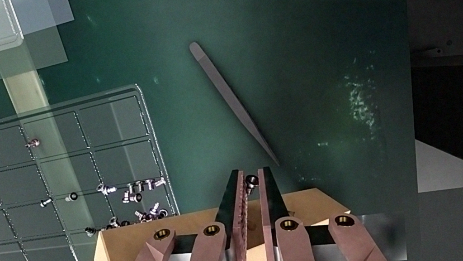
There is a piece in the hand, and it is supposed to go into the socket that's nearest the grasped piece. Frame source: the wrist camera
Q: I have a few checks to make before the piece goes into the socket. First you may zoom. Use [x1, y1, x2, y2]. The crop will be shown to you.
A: [190, 160, 290, 260]
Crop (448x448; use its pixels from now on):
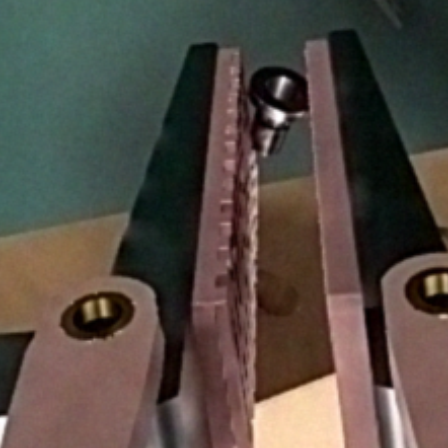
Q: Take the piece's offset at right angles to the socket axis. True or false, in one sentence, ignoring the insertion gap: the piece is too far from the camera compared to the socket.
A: True, it is too far from the camera.
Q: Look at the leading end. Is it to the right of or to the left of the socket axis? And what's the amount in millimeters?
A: left, 7.6 mm
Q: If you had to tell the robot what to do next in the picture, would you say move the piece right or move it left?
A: I'd say move it right.
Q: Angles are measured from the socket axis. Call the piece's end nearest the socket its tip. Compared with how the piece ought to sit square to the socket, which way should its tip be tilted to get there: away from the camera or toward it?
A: Toward it
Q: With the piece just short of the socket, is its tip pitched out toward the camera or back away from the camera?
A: Back away from the camera
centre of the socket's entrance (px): (268, 292)
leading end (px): (263, 143)
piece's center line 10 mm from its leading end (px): (282, 90)
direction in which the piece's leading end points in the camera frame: [-0.22, 0.84, 0.50]
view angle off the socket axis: 56°
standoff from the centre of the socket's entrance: 18.2 mm
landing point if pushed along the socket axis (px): (224, 251)
